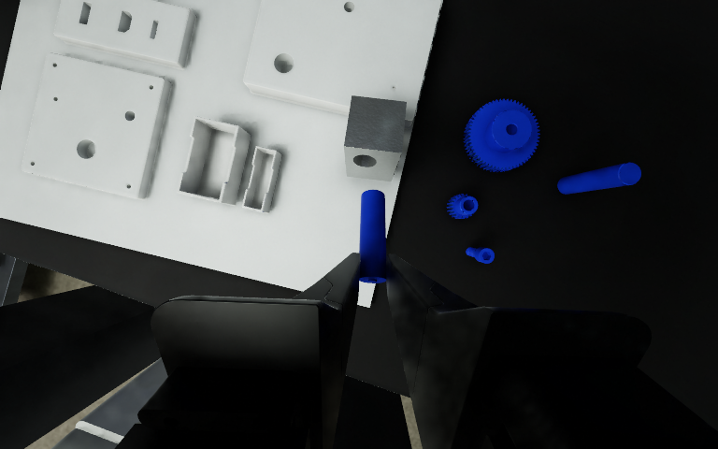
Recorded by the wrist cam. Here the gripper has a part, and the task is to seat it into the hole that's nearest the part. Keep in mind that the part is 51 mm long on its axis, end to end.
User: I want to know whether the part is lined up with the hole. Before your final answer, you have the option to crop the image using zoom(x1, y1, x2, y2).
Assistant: zoom(270, 90, 500, 320)
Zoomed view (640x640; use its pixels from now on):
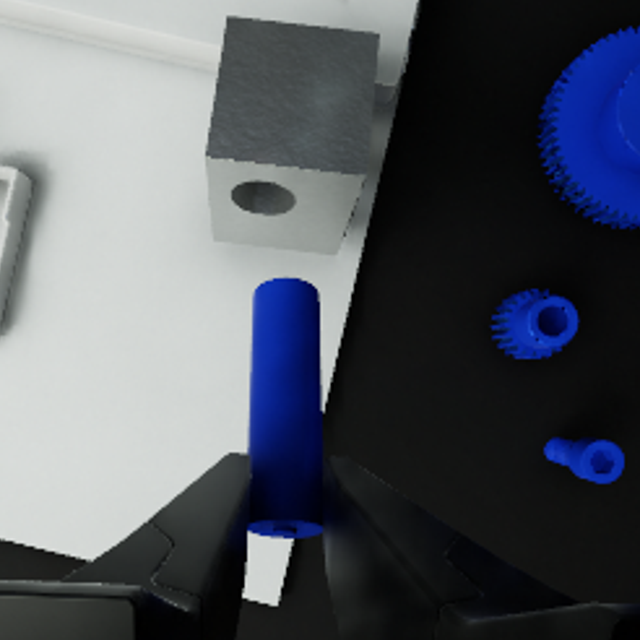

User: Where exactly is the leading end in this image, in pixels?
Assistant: (285, 294)

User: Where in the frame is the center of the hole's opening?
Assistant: (263, 199)

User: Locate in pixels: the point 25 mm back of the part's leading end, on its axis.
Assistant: (285, 401)

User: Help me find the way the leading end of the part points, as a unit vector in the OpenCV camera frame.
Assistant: [0.03, -0.89, 0.45]

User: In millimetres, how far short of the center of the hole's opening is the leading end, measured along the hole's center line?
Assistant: 33.4 mm

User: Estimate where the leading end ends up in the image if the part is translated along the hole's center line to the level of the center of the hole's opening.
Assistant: (302, 156)

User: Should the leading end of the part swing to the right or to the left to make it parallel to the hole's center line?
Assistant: Right

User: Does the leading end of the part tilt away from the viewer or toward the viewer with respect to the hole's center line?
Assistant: Away

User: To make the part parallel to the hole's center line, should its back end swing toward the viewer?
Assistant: No

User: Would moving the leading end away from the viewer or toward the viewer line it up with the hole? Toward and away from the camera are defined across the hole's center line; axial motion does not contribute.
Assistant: Away

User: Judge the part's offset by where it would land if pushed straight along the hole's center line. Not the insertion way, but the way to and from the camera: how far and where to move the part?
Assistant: 21.2 mm farther from the camera

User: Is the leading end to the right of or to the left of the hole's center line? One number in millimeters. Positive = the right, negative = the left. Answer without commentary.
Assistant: +8.1

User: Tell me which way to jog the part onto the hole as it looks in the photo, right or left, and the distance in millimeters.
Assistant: Left, 8.1 millimeters
